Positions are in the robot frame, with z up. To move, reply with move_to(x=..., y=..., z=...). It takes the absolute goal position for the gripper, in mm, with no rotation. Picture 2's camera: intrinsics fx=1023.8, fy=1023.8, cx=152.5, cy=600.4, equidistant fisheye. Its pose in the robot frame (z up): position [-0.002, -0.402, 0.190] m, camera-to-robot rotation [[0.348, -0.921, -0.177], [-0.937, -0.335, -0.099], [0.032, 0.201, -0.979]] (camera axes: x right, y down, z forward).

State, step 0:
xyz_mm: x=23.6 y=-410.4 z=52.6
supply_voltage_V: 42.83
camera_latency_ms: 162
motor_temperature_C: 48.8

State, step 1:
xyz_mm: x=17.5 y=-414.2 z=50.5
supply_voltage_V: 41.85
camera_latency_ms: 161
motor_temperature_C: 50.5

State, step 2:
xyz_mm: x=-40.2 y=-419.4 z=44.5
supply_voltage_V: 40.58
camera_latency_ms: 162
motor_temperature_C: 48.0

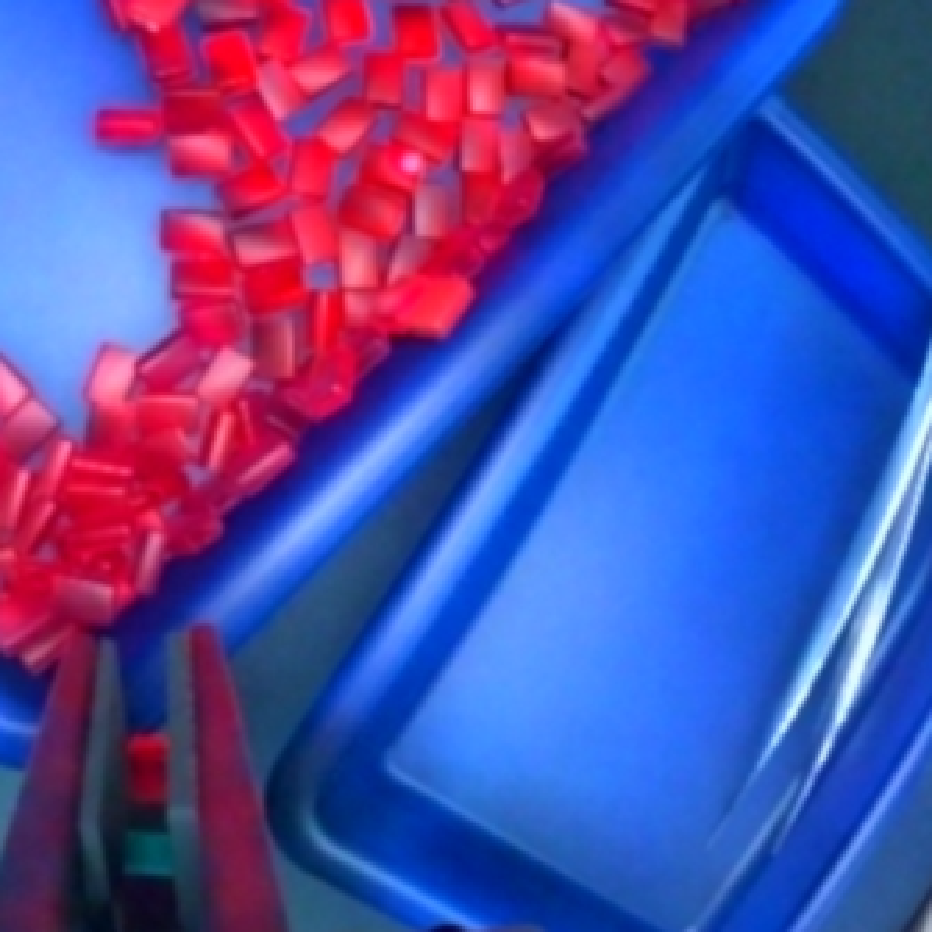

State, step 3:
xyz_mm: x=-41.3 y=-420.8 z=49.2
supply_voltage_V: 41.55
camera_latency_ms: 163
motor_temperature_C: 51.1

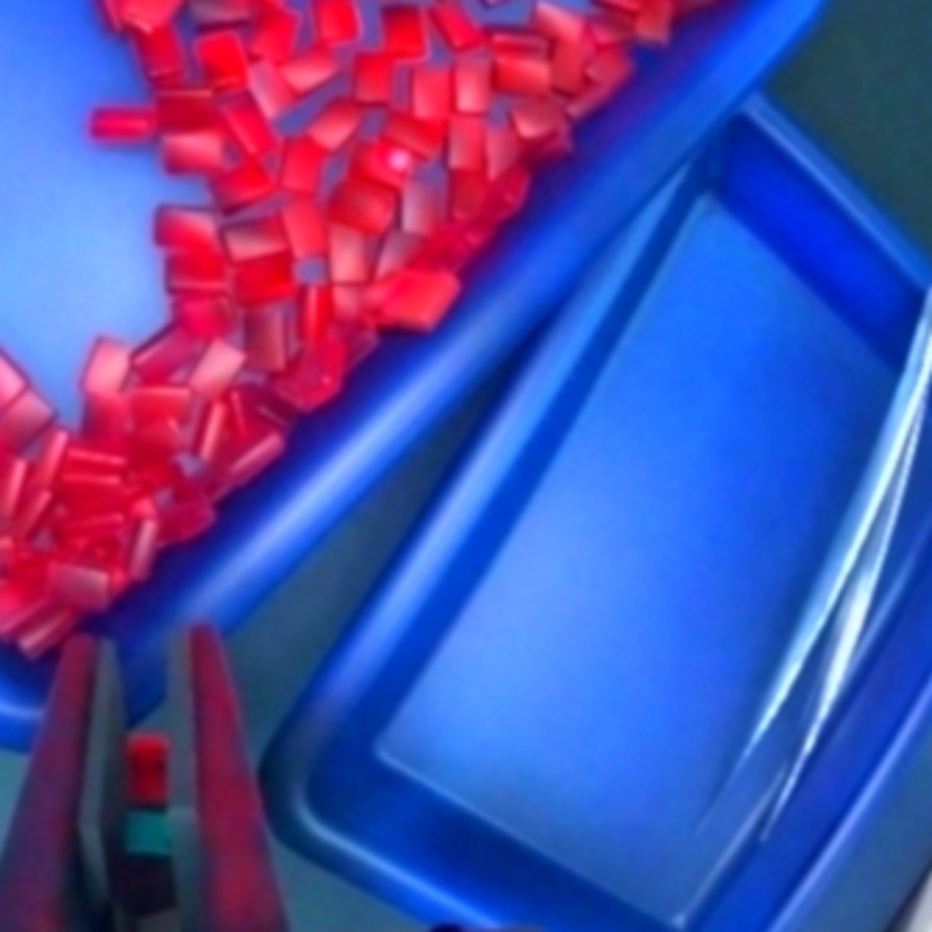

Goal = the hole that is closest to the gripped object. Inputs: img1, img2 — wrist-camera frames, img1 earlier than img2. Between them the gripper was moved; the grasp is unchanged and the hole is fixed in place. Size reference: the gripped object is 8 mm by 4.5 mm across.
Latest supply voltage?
41.55 V
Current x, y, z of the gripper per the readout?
x=-41.3 y=-420.8 z=49.2
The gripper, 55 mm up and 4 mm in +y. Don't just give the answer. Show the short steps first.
Now at x=-41.3 y=-420.8 z=49.2
Move by x=0.0 y=4.0 z=55.0
x: -41.3 + 0.0 = -41.3
y: -420.8 + 4.0 = -416.8
z: 49.2 + 55.0 = 104.2
=> move_to(x=-41.3, y=-416.8, z=104.2)
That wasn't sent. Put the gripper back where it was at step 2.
move_to(x=-40.2, y=-419.4, z=44.5)
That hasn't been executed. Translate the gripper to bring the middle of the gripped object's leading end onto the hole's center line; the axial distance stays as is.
move_to(x=-41.5, y=-420.4, z=49.4)
